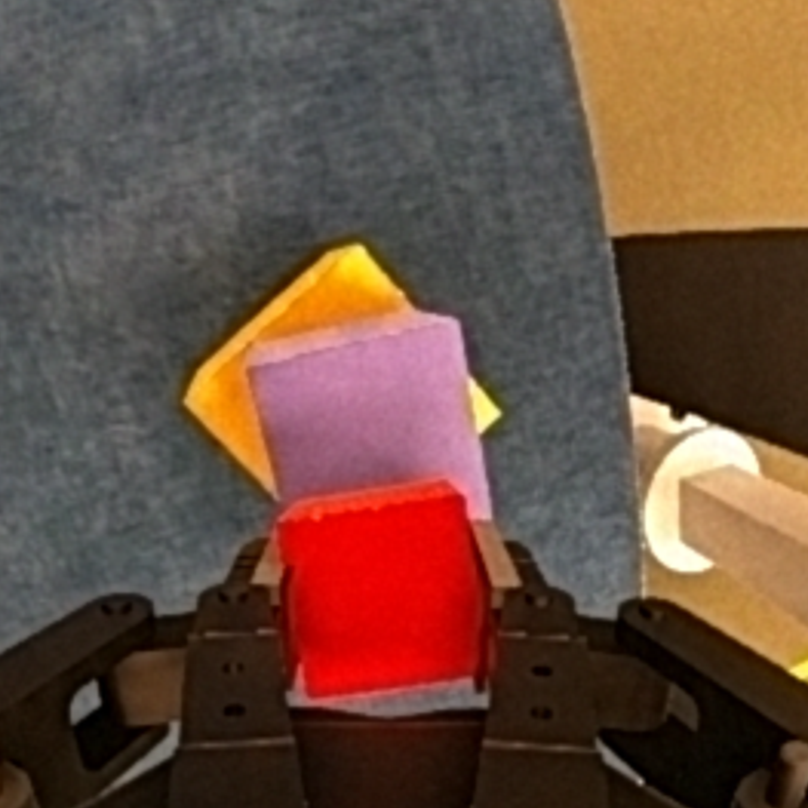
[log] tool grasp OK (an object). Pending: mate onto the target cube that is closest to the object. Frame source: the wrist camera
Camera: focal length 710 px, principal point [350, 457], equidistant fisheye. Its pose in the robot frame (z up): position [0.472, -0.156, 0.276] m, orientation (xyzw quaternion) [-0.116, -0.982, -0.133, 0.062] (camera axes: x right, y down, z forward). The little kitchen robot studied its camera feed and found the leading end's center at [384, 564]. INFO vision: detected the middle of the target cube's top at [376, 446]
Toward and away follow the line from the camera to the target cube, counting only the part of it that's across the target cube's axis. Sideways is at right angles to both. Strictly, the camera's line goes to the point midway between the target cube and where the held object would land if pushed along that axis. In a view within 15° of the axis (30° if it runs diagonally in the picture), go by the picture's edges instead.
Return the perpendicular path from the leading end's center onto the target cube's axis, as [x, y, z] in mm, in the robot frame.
[-5.3, -24.8, 0.0]

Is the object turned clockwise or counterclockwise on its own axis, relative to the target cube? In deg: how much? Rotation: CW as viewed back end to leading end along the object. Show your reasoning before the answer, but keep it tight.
Across its leading end, its midline runs from [309, 575] to [458, 552]
Matched to the target cube, that would run from [310, 579] to [458, 547]
So it's rolled about 4° clockwise
Final answer: Clockwise, 4°

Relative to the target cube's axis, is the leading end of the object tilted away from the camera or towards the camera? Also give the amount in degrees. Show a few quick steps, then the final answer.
Leading end at [384, 564]
30 mm back along its center line: [384, 596]
If it were straight, that would be at [414, 624]
The difference has a component of 36.9 px towards the camera
At about 4.57 px/mm, that's 36.9 / 4.57 = 8.1 mm
Its back end leans asin(8.1 / 30) = 16° that way, so its leading end points away from the camera
Final answer: Away, 16°

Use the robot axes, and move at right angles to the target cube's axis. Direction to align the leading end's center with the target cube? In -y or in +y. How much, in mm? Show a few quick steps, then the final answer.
Move right ≈ 12.8 mm, along [-0.95, -0.31, 0.00]
Move away from the camera ≈ -21.9 mm, along [-0.31, 0.95, 0.00]
y: 12.8 × -0.31 + -21.9 × 0.95 = -24.8 mm
Final answer: -y, 24.8 mm

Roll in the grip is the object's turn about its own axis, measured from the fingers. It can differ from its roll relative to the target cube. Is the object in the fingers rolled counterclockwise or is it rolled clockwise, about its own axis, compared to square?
Counterclockwise

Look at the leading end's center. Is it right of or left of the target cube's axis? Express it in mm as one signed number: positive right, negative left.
-12.8

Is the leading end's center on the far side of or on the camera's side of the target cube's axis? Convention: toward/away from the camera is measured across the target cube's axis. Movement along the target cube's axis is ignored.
Far side

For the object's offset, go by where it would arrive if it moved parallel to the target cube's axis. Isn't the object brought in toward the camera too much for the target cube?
No

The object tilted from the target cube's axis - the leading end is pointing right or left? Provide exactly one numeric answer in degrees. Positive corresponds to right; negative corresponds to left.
4

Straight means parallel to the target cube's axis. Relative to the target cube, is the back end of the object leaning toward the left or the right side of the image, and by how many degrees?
Toward the left side, 4 degrees

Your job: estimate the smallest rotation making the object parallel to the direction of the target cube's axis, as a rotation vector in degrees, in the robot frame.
[-14, -9, 0]
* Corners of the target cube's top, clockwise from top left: [244, 367], [459, 317], [493, 517], [296, 570]
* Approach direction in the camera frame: [-0.15, -0.25, 0.96]
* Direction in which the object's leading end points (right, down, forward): [0.05, -0.05, 1.00]
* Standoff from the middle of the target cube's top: 9.9 mm
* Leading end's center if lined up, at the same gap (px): [385, 457]
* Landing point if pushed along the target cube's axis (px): [376, 548]
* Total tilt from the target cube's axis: 16°
